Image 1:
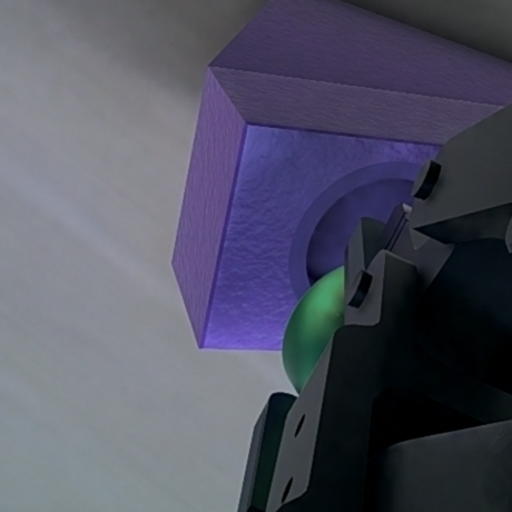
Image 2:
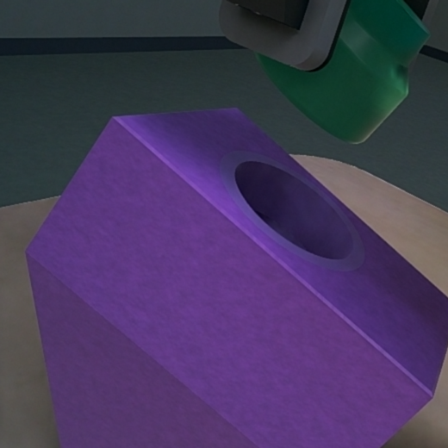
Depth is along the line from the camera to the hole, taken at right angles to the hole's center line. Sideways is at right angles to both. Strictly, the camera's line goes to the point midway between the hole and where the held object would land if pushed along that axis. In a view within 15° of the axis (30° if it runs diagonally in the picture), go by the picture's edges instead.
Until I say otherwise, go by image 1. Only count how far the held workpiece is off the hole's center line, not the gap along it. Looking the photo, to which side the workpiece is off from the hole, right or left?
Left

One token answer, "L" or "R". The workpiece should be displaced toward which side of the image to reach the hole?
R

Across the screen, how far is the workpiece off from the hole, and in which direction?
12.9 mm to the left

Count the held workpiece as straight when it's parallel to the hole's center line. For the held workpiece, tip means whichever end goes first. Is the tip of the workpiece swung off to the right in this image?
No.

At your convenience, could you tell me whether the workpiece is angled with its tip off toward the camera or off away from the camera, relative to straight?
Toward
